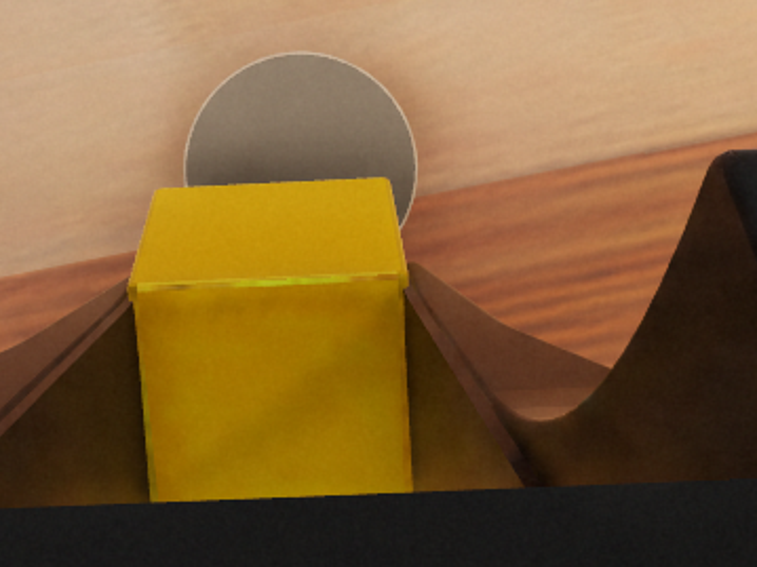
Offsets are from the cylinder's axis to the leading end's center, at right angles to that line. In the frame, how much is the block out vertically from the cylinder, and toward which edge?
15.2 mm, toward the bottom edge

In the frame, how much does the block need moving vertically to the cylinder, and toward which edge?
15.2 mm, toward the top edge

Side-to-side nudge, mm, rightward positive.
2.8 mm

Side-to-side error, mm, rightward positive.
-2.8 mm

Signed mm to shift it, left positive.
-2.8 mm

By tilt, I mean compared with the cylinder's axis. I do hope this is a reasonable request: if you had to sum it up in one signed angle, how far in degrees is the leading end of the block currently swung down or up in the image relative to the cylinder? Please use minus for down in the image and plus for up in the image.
+18°

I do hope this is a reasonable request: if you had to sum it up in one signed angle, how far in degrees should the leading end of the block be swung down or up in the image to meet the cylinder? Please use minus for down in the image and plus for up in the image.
-18°

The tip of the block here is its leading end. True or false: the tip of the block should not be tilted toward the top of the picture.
True
